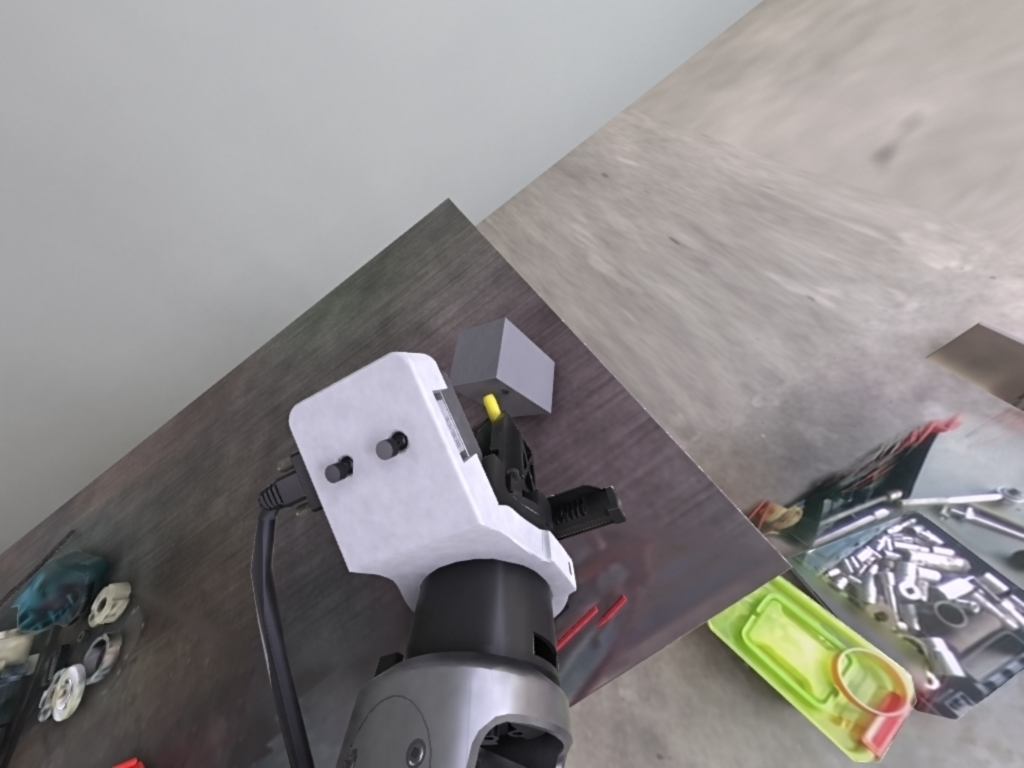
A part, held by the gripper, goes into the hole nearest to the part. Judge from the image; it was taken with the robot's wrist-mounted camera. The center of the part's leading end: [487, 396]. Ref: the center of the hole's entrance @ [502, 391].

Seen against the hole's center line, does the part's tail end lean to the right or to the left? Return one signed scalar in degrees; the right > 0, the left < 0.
+29
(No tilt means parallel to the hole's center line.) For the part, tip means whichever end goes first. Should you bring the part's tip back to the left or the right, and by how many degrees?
The right, 29°
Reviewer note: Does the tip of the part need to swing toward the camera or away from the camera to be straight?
The tip needs to swing 9° away from the camera.
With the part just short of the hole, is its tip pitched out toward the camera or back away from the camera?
Out toward the camera
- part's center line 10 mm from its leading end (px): [493, 409]
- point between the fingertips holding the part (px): [497, 416]
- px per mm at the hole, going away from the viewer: 0.5
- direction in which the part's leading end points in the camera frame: [-0.37, -0.91, 0.18]
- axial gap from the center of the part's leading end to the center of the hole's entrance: 3.6 mm
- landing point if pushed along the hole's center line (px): [488, 391]
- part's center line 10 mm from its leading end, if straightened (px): [485, 409]
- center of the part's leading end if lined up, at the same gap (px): [502, 396]
